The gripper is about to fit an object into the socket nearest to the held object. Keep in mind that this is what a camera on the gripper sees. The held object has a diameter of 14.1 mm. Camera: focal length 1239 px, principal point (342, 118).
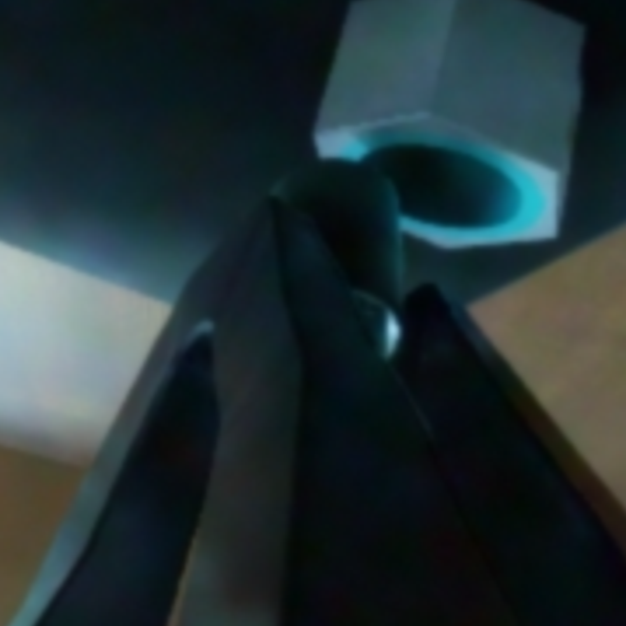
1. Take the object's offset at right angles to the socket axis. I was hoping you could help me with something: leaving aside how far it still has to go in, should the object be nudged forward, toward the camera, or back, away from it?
back

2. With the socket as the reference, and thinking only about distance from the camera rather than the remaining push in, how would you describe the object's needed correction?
Further from the camera

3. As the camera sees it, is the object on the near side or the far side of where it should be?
the near side

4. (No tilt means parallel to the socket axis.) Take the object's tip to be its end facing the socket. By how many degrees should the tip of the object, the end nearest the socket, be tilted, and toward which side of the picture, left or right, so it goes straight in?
12° to the right

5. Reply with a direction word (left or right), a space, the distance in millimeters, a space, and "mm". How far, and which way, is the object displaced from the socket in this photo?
left 10.7 mm

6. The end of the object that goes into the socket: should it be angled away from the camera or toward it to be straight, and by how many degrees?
Toward the camera, 26°

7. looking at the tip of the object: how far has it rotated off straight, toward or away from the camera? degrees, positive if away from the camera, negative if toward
+26°
